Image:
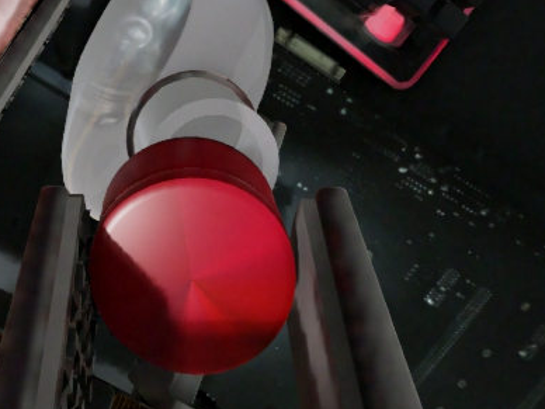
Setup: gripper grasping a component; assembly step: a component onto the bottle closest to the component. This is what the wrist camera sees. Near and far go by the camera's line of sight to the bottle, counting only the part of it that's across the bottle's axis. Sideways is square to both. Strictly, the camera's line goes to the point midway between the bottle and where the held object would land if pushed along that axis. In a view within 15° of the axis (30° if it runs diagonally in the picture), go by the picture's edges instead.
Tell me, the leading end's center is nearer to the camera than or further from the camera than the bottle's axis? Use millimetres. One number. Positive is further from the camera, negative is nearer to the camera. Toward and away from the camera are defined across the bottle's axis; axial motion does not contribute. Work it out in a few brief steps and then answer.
Leading end at (189, 222), bottle at (212, 165)
Gap along the axis ≈ 5.9 mm
Pushed straight on, it lands at (183, 207)
Its miss has a component of 23.3 px further from the camera
Scale that way ≈ 5.19 px/mm
Offset = 23.3 / 5.19 = 4.5 mm
Answer: 4.5
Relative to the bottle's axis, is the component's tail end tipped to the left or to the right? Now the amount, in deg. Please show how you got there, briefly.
Leading end at (189, 222)
10 mm back along its center line: (191, 251)
If it were straight, that would be at (201, 251)
The difference has a component of 9.7 px to the left
At about 6.49 px/mm, that's 9.7 / 6.49 = 1.5 mm
Its tail end leans asin(1.5 / 10) = 9° that way, so its leading end points to the right
Answer: Left, 9°
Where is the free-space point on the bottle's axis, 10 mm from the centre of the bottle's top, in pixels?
(226, 187)
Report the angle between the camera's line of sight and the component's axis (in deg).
25°
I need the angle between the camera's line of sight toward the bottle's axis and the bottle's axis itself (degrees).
24°
